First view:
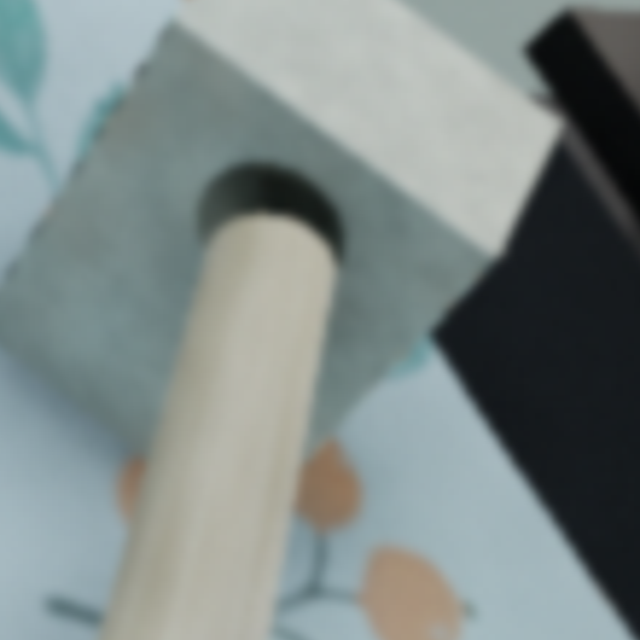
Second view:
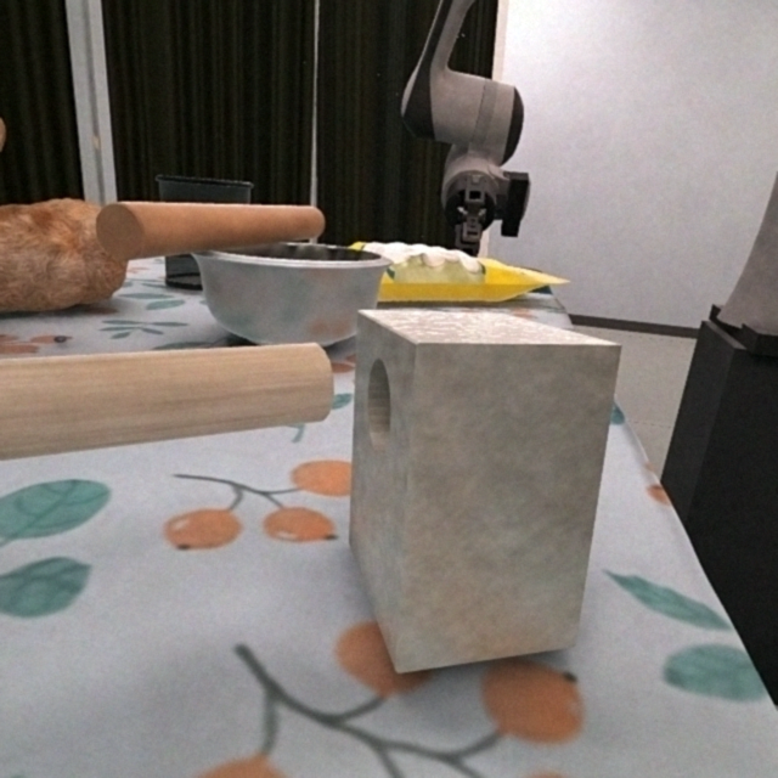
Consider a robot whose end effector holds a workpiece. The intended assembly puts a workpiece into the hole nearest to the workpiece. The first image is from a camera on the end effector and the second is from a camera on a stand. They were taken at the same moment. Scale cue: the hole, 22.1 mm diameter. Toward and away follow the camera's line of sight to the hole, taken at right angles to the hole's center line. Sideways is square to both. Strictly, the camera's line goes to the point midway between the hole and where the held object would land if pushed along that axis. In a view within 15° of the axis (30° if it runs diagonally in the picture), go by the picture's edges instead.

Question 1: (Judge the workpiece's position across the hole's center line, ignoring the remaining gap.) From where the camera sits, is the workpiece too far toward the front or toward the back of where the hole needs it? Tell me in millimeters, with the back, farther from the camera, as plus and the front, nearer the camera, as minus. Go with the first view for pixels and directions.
-6.3 mm
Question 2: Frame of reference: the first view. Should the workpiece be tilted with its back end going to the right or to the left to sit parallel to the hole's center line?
Left
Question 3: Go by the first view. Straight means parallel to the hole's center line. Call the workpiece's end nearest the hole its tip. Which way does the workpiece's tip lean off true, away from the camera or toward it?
Toward
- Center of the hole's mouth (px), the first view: (269, 232)
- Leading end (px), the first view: (270, 261)
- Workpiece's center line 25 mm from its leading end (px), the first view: (240, 395)
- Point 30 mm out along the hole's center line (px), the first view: (187, 346)
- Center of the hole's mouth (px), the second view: (378, 406)
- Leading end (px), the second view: (320, 382)
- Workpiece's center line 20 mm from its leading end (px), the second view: (226, 390)
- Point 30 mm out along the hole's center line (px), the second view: (243, 409)
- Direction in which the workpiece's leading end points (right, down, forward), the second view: [0.87, -0.09, 0.48]
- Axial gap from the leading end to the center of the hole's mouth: 13.8 mm
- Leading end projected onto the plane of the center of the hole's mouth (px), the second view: (381, 381)
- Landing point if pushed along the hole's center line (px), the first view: (305, 212)
